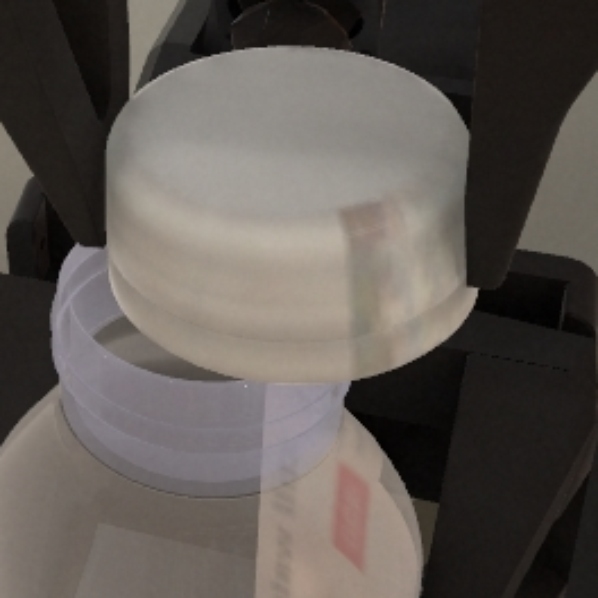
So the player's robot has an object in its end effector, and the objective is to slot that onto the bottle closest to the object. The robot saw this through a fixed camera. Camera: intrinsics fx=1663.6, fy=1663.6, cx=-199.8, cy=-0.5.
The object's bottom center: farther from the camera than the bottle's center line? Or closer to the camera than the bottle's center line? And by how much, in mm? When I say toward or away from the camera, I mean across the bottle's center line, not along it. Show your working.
Bottom at [288, 271], bottle at [201, 286]
Gap along the axis ≈ 5.0 mm
Pushed straight on, it lands at [286, 303]
Its miss has a component of 10.0 px closer to the camera
Scale that way ≈ 5.43 px/mm
Offset = 10.0 / 5.43 = 1.8 mm
=> 1.8 mm closer
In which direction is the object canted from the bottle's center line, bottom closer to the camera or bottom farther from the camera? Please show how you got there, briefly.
If it were straight, the object would be seen about 50° from end-on
It's seen about 52° from end-on
Its tail end leans 52 - 50 = 2° farther from the camera, so its bottom points closer to the camera
=> Closer
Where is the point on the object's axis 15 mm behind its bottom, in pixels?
[284, 166]
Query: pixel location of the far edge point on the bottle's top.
[207, 199]
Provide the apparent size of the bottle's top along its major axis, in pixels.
293
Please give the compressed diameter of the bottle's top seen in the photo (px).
186
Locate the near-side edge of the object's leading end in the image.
[287, 392]
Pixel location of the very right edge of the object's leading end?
[479, 275]
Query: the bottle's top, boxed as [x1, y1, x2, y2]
[57, 199, 350, 387]
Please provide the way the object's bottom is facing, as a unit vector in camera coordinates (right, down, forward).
[0.17, 0.87, 0.46]
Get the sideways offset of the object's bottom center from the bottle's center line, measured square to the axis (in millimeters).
10.3
